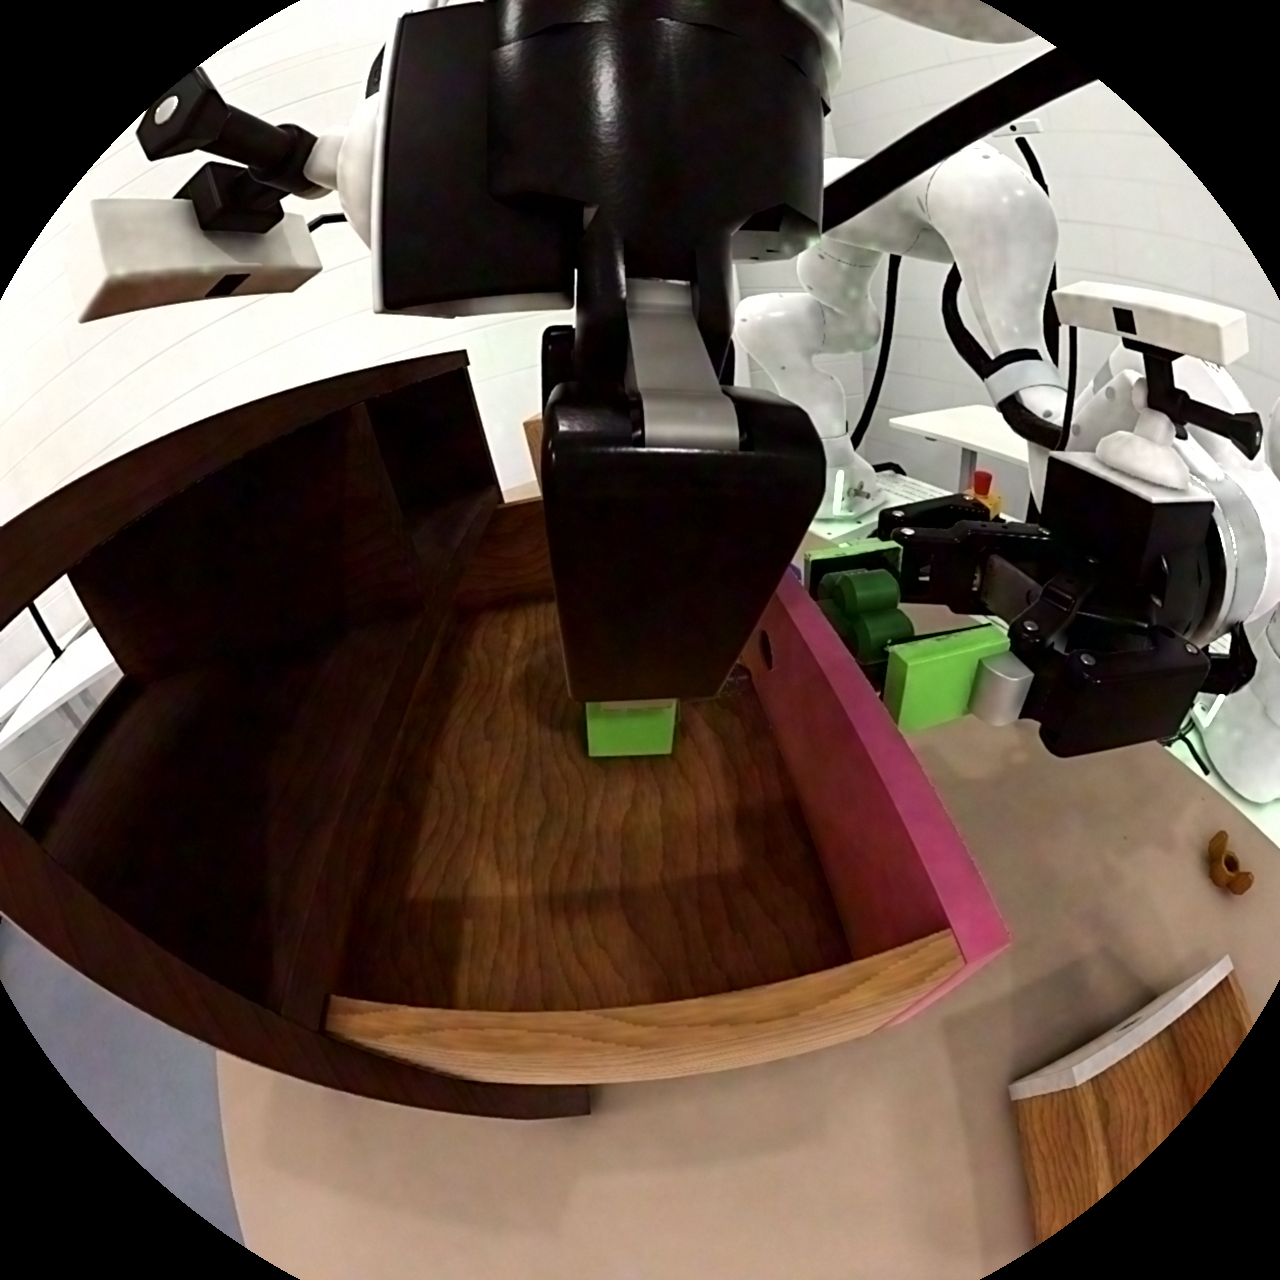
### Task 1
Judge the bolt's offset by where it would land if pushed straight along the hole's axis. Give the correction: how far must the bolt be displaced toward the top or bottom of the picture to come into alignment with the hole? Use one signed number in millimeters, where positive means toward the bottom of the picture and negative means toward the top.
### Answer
-7.0 mm
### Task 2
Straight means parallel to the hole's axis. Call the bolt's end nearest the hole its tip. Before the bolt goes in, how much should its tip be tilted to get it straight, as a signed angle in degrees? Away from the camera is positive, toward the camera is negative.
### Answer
-3°
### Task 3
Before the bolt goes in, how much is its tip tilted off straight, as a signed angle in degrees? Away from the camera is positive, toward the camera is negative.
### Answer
+3°
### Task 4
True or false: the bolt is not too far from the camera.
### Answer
False
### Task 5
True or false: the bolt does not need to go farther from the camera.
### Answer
True
